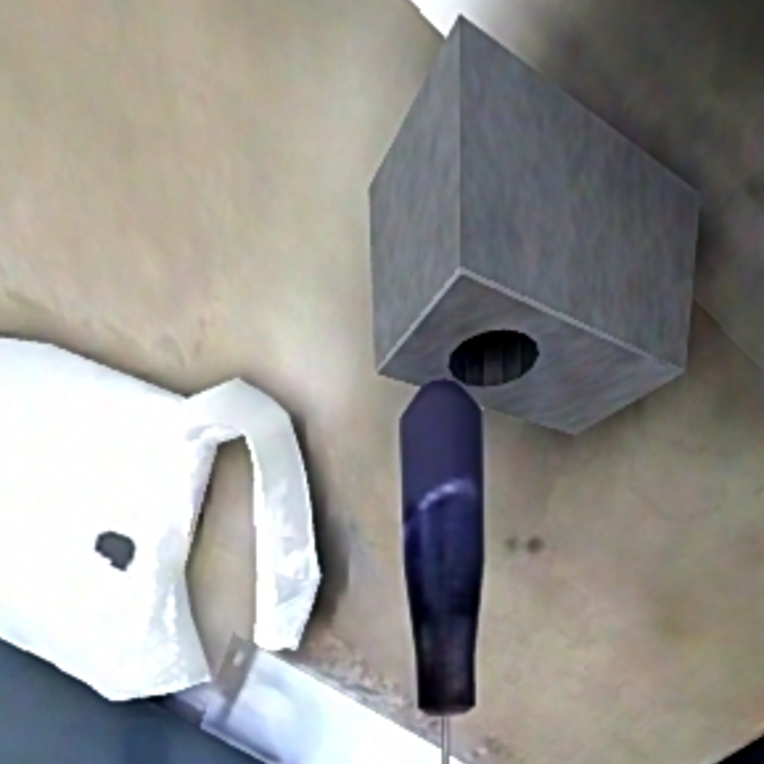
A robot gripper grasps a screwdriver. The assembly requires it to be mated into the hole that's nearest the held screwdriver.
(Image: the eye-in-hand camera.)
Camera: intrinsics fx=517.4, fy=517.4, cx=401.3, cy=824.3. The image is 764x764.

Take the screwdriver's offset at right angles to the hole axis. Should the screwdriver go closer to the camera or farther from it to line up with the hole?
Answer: Farther
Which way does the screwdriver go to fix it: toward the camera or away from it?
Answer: Away from the camera, 3.5 mm.
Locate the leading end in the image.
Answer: (440, 396)
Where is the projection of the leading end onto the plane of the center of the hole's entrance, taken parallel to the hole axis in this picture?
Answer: (440, 354)
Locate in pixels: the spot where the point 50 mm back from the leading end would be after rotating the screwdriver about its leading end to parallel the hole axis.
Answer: (443, 679)
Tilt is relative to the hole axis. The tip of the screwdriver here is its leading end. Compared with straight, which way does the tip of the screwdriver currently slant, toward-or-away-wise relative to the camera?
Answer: Away from the camera
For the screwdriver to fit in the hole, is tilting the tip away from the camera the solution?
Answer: No
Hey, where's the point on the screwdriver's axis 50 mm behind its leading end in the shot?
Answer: (444, 677)
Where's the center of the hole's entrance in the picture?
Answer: (492, 360)
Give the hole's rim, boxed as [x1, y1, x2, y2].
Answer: [448, 329, 538, 386]
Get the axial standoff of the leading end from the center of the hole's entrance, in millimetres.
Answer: 6.6 mm
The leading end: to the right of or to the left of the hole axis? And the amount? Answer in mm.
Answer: Left, 9.5 mm
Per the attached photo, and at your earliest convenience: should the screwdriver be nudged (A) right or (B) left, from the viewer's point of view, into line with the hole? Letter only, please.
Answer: A
